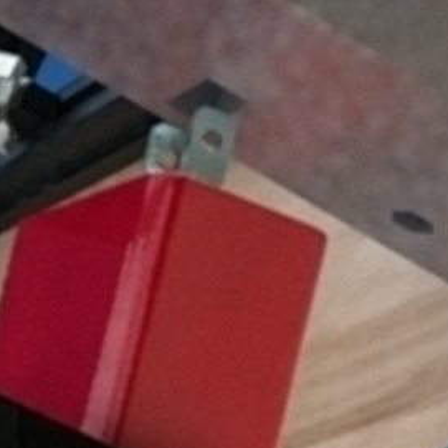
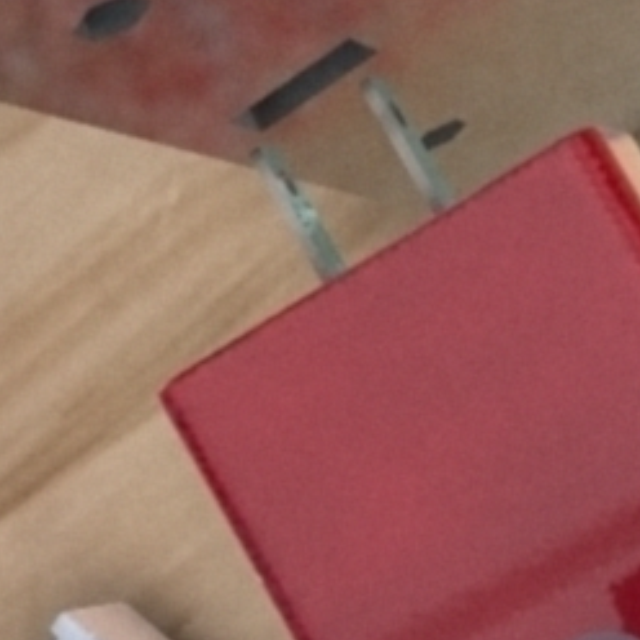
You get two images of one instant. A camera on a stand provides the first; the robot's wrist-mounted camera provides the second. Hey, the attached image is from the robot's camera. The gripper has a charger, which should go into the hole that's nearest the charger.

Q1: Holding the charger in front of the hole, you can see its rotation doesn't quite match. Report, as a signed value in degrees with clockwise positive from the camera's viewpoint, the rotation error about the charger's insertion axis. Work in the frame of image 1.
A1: +4 degrees

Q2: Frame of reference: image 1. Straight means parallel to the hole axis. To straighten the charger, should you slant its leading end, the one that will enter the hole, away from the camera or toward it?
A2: away

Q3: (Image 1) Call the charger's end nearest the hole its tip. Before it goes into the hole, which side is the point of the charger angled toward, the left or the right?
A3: It's angled toward the left.

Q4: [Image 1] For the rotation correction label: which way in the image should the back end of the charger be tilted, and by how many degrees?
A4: Left, 9°
